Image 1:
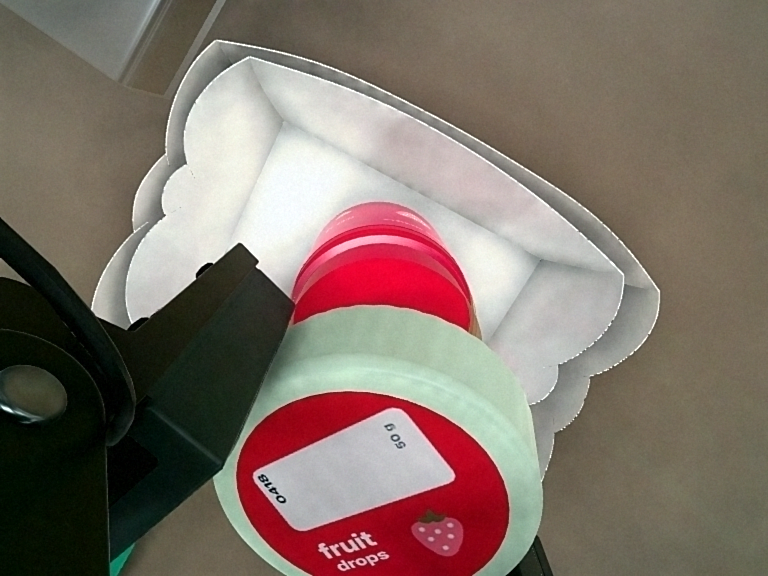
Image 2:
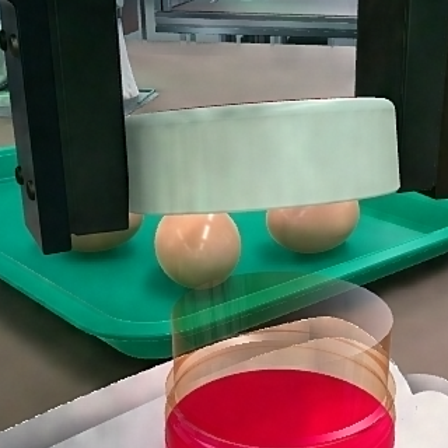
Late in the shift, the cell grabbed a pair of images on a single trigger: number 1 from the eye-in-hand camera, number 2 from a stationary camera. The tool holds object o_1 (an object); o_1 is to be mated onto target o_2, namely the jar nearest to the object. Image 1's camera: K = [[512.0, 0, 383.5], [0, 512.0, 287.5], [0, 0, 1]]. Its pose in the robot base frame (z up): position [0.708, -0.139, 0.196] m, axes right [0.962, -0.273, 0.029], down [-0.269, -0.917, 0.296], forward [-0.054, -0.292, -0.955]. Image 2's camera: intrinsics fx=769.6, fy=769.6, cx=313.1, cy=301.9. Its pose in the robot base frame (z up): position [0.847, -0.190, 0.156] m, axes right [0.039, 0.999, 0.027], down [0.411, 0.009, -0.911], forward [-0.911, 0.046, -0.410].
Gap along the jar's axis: 24.6 mm
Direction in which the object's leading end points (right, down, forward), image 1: [0.15, -0.43, 0.89]
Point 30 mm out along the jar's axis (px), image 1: [387, 426]
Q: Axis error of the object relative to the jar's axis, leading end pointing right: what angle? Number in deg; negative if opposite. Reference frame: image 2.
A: 5
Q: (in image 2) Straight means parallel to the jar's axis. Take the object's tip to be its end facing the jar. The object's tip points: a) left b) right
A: b
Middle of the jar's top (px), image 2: [282, 311]
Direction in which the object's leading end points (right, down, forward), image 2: [0.07, 0.97, 0.21]
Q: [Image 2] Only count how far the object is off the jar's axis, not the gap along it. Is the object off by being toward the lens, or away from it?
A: Away from the lens, 1.6 mm.
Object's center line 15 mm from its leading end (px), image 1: [371, 491]
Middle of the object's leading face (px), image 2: [263, 198]
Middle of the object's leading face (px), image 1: [384, 430]
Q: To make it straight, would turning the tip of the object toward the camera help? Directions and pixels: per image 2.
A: No
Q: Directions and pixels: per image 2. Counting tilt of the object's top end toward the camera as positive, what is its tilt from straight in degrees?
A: -12°
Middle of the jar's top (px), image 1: [383, 355]
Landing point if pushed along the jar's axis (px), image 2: [263, 308]
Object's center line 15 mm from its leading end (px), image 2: [257, 122]
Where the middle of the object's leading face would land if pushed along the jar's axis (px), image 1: [381, 372]
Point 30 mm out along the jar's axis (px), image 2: [284, 174]
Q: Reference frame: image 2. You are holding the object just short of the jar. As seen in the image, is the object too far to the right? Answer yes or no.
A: No
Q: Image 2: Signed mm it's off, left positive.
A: 4.1 mm
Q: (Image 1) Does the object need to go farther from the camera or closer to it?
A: Closer to the camera, by 4.4 mm.
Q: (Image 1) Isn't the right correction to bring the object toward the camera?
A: Yes
